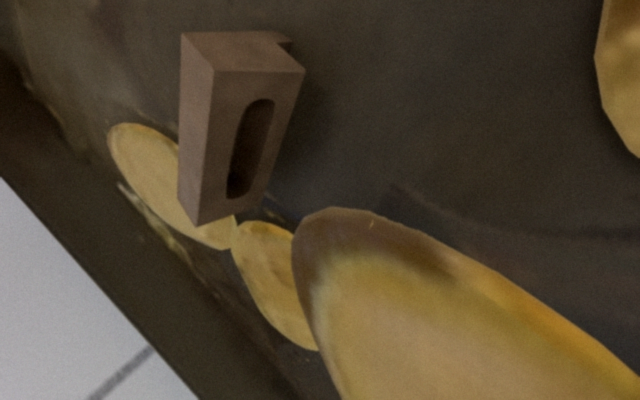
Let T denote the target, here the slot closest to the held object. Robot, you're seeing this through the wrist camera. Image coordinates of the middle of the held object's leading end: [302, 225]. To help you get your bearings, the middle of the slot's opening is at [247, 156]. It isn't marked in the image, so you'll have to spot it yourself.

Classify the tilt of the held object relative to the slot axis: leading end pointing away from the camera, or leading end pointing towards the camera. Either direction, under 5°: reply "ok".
ok
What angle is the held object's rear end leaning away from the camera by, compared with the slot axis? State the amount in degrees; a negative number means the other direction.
-1
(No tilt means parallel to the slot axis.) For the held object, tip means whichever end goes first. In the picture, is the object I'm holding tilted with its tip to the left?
No
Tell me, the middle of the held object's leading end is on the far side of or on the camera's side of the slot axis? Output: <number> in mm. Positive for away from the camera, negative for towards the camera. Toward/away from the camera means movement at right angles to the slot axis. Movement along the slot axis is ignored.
-5.6
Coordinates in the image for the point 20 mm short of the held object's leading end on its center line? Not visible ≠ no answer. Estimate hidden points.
[346, 285]
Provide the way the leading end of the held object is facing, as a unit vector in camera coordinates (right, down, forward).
[-0.58, -0.72, 0.38]
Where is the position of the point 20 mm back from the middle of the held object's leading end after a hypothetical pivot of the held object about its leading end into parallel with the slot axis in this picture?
[349, 283]
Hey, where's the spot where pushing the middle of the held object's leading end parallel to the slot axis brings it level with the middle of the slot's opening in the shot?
[240, 147]
